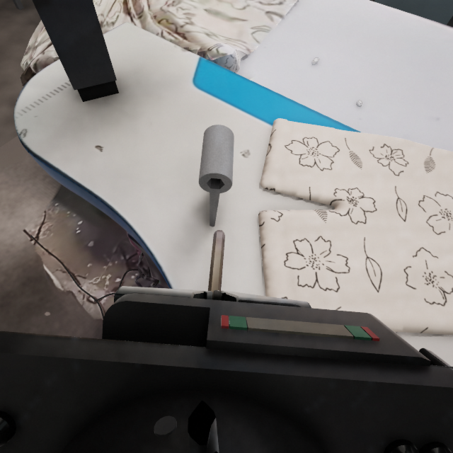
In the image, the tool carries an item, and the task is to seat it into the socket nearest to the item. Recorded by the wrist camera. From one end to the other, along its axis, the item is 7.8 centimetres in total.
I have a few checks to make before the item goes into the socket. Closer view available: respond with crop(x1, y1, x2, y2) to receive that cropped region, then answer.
crop(130, 130, 290, 290)
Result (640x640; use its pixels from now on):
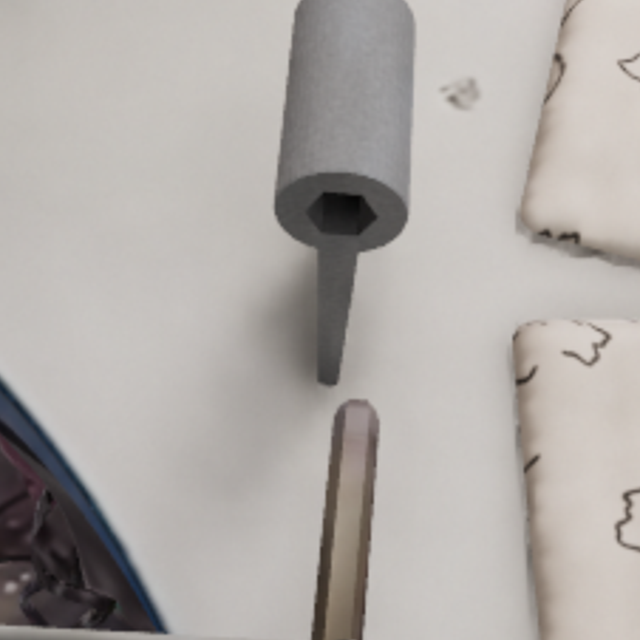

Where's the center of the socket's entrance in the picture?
(341, 214)

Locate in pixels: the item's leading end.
(357, 406)

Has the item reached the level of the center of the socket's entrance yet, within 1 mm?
no

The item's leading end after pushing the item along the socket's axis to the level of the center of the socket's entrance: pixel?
(368, 225)

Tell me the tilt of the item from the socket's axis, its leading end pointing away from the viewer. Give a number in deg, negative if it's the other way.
1

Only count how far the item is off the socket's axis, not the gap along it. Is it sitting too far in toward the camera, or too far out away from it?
Too far out away from it

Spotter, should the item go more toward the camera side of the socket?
Yes

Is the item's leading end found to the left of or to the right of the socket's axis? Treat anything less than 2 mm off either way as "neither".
right

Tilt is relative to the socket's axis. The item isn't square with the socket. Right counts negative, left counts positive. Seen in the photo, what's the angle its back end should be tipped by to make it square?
-2°

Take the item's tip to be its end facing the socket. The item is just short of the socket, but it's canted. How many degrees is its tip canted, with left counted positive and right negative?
-2°
